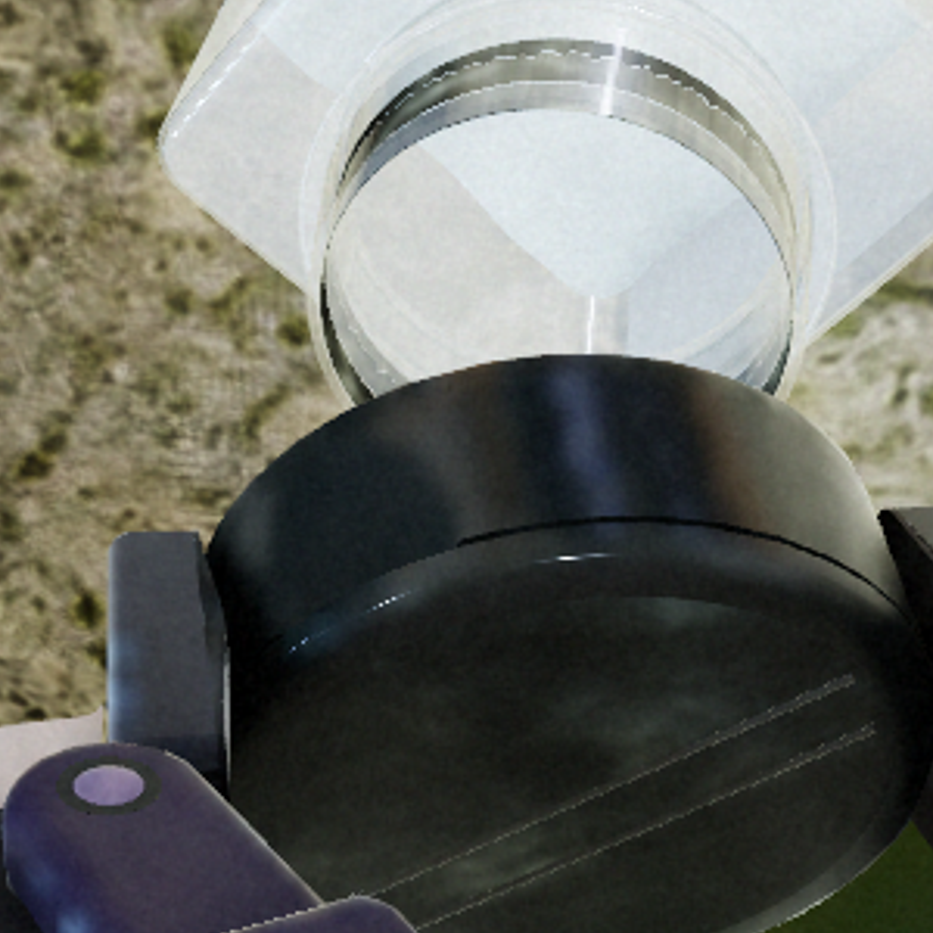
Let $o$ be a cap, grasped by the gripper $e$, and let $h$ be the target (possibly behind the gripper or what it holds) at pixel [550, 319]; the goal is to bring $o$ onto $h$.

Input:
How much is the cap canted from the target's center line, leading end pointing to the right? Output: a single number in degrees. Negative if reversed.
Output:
-14
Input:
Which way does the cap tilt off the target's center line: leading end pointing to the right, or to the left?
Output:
Left
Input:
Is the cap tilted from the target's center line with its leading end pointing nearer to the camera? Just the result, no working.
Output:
Yes
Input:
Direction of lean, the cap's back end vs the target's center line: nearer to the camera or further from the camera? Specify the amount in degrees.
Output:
11 degrees further
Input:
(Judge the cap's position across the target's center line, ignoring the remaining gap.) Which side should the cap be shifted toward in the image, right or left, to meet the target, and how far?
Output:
Left, 1 mm
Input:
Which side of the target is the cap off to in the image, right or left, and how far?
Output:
Right, 1 mm
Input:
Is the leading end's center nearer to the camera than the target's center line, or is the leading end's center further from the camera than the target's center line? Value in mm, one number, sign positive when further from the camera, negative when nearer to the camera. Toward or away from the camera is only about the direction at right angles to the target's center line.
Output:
0
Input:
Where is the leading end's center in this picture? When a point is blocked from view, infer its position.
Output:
x=531, y=591
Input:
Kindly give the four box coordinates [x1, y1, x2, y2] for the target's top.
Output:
[304, 95, 807, 518]
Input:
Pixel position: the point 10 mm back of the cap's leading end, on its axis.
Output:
x=552, y=693
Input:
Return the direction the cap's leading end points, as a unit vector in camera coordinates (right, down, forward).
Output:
[-0.04, -0.64, 0.76]
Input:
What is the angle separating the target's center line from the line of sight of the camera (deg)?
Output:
32
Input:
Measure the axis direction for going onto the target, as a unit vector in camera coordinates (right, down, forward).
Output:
[0.21, -0.48, 0.85]
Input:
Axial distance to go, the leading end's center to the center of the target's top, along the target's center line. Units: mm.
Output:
42 mm
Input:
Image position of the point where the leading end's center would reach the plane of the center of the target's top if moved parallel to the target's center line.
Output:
x=561, y=317
